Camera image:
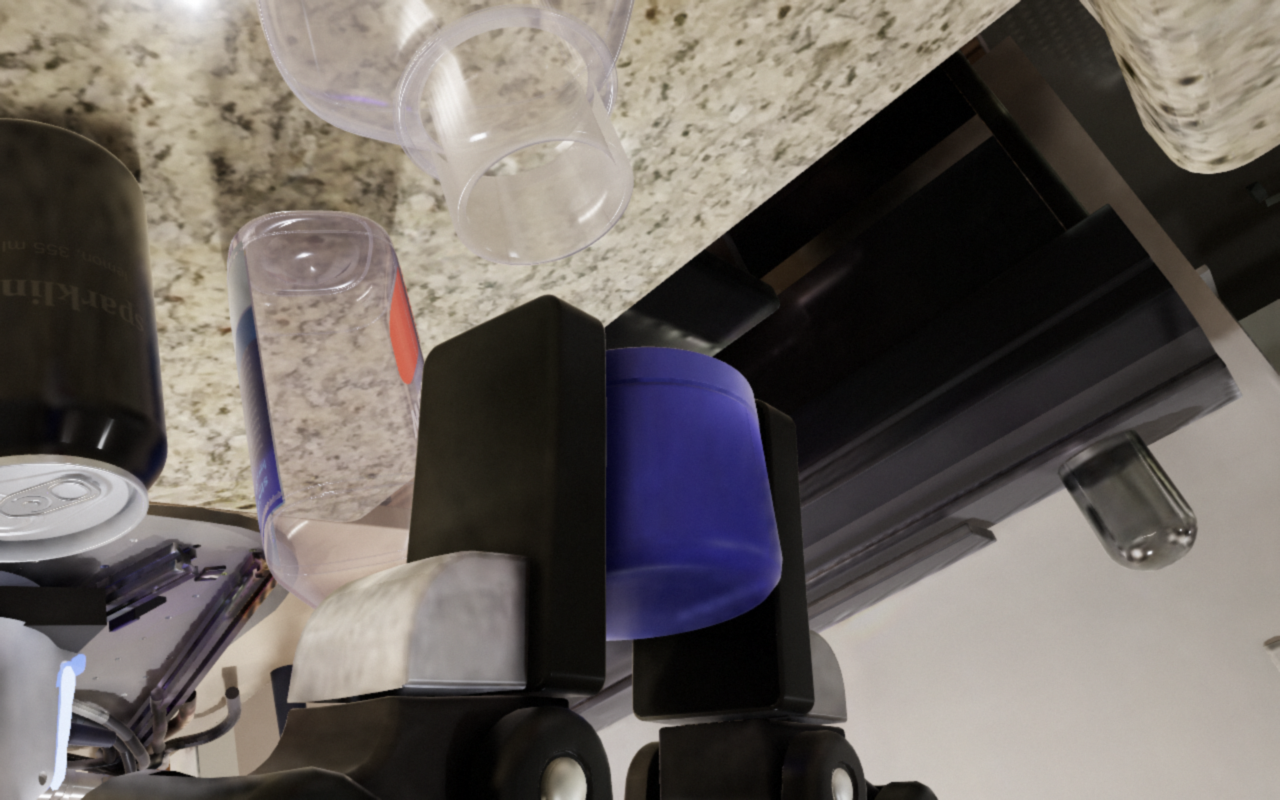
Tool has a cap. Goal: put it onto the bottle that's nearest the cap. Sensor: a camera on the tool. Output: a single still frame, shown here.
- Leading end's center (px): [626, 416]
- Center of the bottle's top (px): [545, 203]
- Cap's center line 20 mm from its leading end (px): [644, 577]
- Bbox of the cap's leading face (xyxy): [496, 344, 753, 472]
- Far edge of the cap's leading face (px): [644, 468]
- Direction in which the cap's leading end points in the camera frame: [-0.11, -0.86, 0.49]
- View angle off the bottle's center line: 49°
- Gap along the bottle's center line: 0.0336 m
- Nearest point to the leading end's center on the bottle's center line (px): [622, 411]
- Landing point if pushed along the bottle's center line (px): [549, 210]
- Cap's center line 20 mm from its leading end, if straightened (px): [683, 569]

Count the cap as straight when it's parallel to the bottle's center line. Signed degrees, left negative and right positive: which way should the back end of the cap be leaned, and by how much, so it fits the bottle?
+12°

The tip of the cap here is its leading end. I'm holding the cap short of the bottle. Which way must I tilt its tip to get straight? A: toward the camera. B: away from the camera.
A

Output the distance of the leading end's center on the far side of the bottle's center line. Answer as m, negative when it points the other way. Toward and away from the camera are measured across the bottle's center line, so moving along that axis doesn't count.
0.0016
